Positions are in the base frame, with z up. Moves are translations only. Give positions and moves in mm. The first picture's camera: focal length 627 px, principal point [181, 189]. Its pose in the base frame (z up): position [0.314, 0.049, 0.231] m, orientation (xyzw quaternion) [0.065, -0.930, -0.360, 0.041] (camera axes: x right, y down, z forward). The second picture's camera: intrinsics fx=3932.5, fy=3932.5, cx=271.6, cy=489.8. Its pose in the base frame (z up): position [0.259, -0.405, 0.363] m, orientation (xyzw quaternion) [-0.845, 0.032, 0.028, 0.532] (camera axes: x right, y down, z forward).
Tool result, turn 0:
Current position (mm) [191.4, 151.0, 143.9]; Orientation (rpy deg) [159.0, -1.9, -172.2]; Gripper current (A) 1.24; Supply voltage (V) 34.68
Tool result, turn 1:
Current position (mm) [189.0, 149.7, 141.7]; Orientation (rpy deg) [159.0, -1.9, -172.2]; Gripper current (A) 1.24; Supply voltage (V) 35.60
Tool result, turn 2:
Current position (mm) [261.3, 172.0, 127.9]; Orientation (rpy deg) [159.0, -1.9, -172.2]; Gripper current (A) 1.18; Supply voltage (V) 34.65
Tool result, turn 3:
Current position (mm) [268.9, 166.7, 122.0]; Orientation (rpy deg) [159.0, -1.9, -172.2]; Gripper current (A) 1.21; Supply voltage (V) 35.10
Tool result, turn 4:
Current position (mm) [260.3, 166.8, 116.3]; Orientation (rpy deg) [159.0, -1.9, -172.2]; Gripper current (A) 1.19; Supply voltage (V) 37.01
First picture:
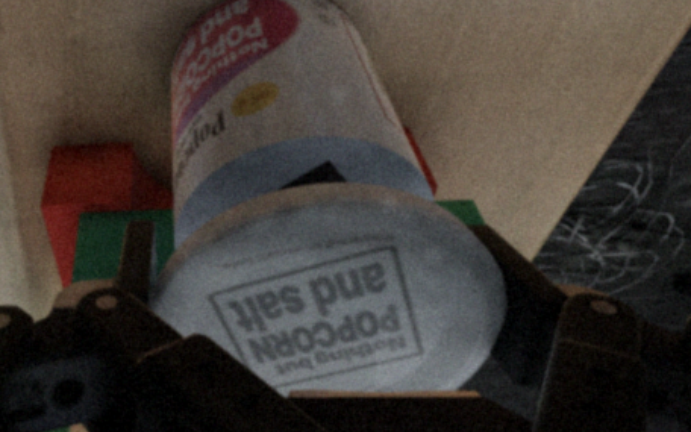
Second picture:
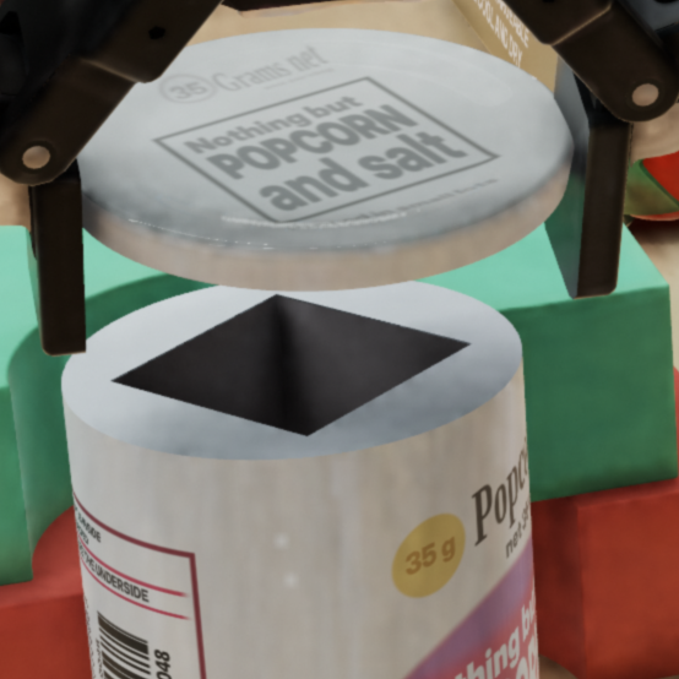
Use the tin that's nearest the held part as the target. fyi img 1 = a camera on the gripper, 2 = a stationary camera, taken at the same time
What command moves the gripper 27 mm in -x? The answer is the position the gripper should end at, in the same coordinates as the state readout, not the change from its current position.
[233.3, 166.8, 116.3]
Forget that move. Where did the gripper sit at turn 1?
[189.0, 149.7, 141.7]
